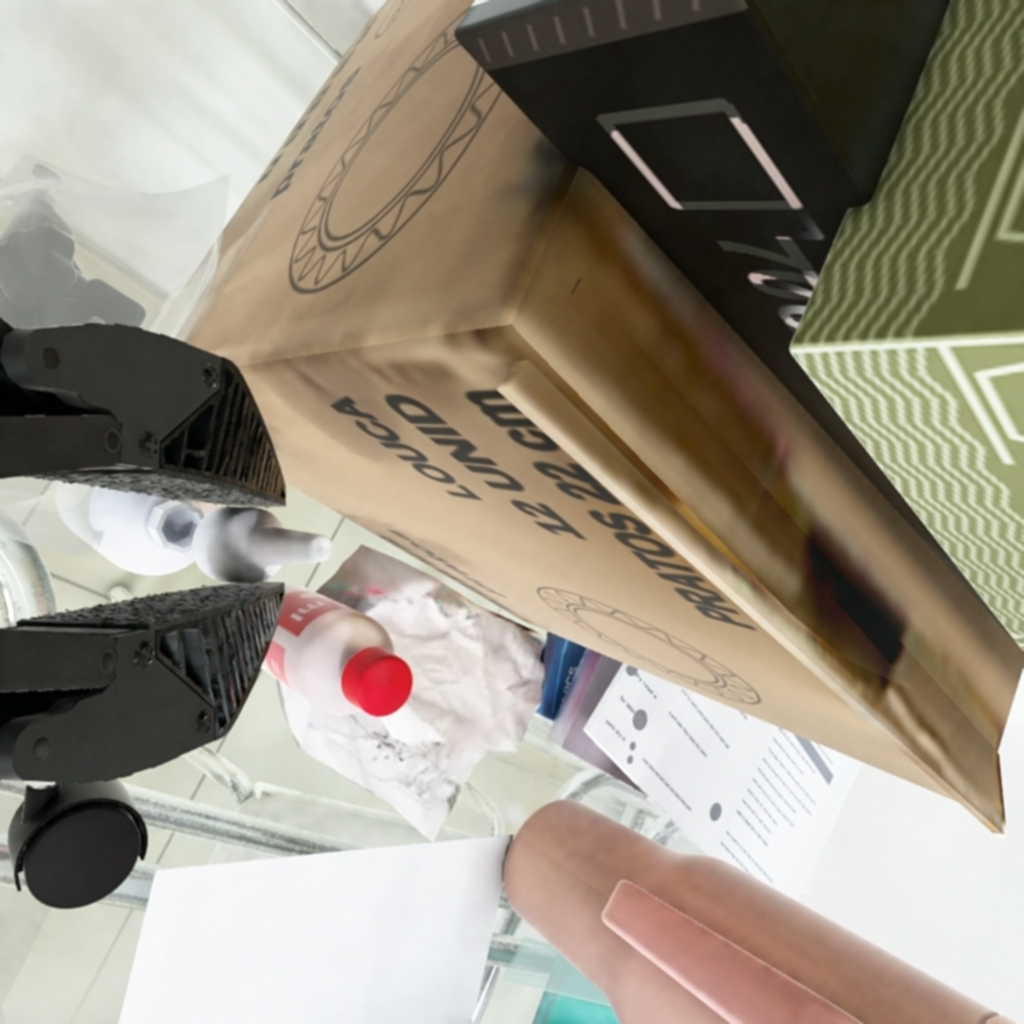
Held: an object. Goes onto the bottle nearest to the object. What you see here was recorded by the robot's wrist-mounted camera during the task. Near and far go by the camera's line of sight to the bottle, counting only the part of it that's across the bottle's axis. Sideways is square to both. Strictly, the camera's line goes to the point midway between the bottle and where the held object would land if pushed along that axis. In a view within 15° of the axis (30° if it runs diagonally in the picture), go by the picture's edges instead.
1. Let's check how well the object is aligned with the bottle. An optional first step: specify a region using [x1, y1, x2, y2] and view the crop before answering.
[160, 400, 390, 630]
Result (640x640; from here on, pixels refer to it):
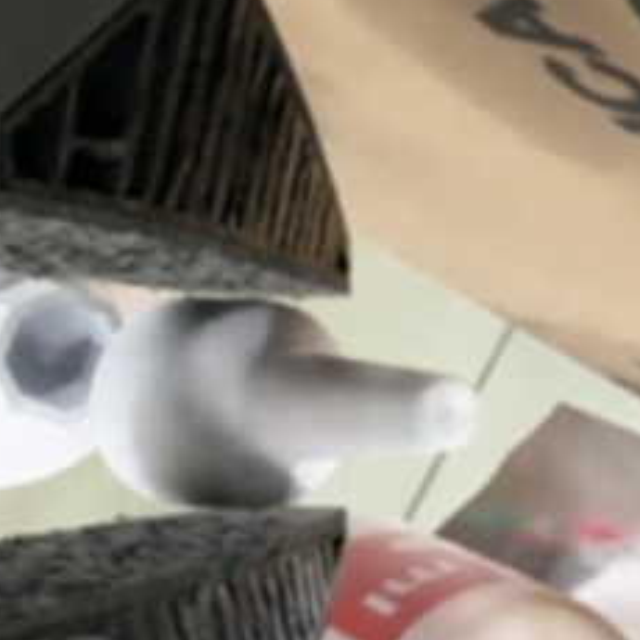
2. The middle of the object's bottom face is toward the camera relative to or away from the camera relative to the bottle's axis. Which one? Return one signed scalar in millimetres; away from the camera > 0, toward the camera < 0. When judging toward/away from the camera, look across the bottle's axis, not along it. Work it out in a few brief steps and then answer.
Leading end at [187, 401], bottle at [64, 357]
Gap along the axis ≈ 33.9 mm
Pushed straight on, it lands at [86, 359]
Its miss has a component of 20.7 px away from the camera
Scale that way ≈ 9.79 px/mm
Offset = 20.7 / 9.79 = 2.1 mm
=> 2.1
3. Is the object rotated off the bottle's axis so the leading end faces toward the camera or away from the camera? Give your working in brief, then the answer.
Leading end at [187, 401]
30 mm back along its center line: [368, 408]
If it were straight, that would be at [302, 450]
The difference has a component of 44.4 px away from the camera
At about 11.57 px/mm, that's 44.4 / 11.57 = 3.8 mm
Its back end leans asin(3.8 / 30) = 7° that way, so its leading end points toward the camera
=> toward
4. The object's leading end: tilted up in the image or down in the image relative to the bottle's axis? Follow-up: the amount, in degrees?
10° down
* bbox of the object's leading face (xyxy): [84, 297, 282, 506]
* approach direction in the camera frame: [-0.61, -0.10, 0.79]
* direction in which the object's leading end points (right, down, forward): [-0.75, 0.01, 0.66]
